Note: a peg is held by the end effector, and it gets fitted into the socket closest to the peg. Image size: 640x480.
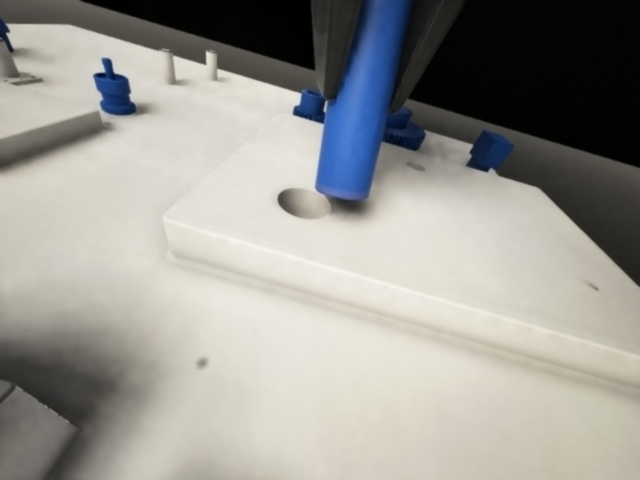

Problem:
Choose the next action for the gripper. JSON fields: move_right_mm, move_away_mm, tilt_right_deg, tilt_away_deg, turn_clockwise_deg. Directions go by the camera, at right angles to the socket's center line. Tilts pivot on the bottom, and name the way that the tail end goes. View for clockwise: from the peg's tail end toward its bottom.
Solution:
{"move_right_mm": -10.0, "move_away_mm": 2.7, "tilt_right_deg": 6, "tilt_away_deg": -19, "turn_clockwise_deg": 0}
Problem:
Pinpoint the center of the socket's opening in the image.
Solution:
(304,202)
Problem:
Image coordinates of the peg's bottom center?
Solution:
(341,193)
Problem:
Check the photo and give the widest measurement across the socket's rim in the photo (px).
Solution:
54 px
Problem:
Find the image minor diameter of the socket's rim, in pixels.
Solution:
29 px
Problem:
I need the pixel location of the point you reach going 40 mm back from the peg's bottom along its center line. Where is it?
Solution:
(372,24)
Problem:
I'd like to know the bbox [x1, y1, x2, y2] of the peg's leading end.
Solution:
[314, 187, 368, 200]
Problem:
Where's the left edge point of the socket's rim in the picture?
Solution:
(278,194)
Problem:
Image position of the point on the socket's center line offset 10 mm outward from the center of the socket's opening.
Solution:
(311,173)
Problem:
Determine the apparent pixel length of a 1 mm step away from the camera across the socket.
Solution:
1.7
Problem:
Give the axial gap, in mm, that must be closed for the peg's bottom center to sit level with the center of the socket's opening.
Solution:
8 mm
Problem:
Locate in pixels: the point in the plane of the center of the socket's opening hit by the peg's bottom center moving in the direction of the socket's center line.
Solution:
(334,215)
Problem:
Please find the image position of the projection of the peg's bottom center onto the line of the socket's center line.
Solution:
(309,180)
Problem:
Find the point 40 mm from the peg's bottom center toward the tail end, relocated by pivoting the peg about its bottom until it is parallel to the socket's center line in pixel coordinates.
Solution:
(399,14)
